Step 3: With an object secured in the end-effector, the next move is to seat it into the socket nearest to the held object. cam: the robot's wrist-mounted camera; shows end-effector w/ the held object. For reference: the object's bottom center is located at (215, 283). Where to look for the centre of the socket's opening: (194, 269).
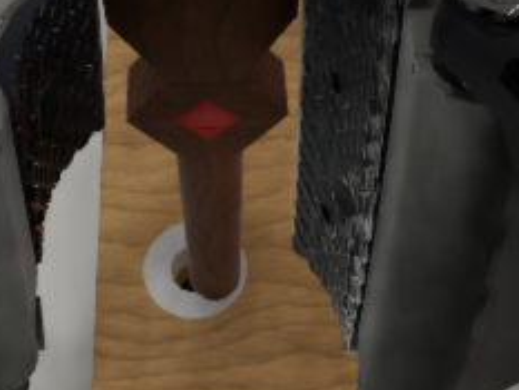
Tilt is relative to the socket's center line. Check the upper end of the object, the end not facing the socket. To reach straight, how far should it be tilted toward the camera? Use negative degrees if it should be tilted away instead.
6°
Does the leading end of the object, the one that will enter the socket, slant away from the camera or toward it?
toward
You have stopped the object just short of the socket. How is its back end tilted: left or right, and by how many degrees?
Right, 2°
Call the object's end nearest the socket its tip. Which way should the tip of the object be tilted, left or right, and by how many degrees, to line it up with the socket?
Right, 2 degrees
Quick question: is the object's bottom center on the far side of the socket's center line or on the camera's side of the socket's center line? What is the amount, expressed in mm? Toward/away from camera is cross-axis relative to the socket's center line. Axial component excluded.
Camera's side, 6.3 mm
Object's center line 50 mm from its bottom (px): (210, 172)
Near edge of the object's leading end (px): (218, 302)
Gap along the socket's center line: 7.2 mm
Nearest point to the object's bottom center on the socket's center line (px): (193, 259)
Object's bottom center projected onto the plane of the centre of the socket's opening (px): (216, 291)
